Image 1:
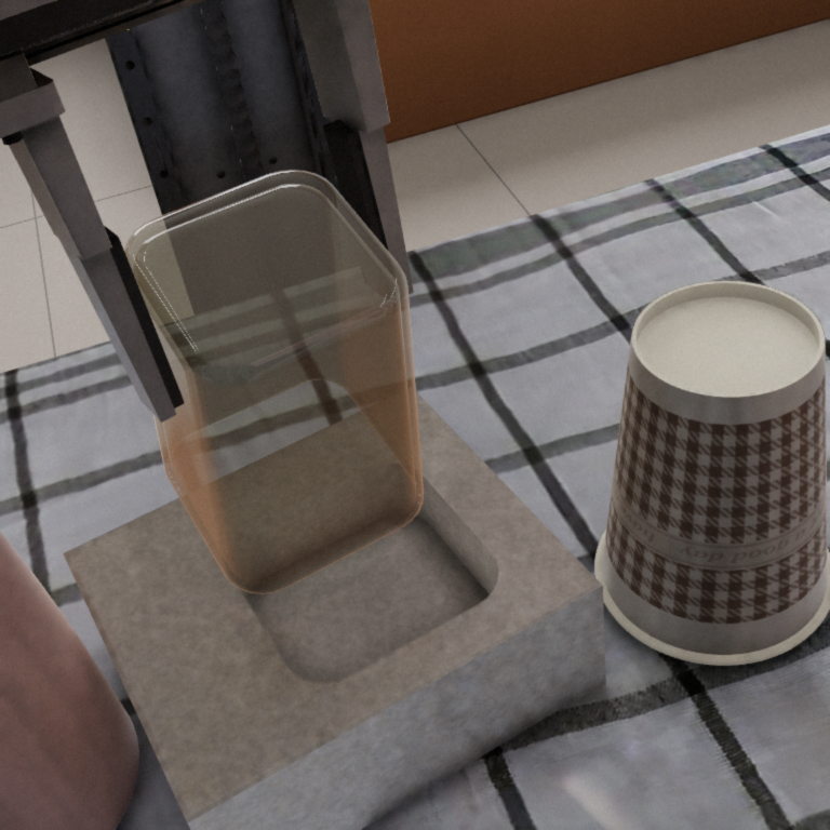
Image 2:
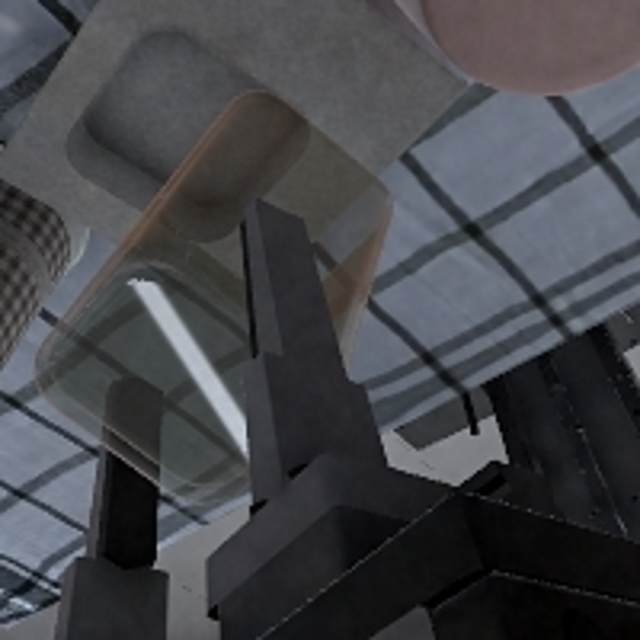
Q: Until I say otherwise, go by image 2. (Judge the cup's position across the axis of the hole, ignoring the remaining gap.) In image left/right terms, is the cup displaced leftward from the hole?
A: No

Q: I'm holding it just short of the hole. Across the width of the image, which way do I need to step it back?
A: To the left.

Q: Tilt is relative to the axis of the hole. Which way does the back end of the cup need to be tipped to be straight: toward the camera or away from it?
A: The back end needs to be tipped away from the camera.

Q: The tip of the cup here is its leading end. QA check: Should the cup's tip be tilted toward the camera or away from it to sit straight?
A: The tip should be tilted 6° toward the camera.

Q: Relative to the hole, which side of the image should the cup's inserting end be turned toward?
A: Left

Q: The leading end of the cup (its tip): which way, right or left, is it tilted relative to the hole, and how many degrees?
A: Right, 13°

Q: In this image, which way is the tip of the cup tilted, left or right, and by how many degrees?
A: Right, 13 degrees

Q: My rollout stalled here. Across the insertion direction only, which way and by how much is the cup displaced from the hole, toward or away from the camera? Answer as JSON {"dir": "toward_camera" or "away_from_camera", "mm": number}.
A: {"dir": "away_from_camera", "mm": 13.0}

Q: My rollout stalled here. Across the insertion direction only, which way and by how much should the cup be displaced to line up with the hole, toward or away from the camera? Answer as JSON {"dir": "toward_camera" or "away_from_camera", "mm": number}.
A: {"dir": "toward_camera", "mm": 13.0}

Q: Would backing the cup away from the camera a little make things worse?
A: Yes
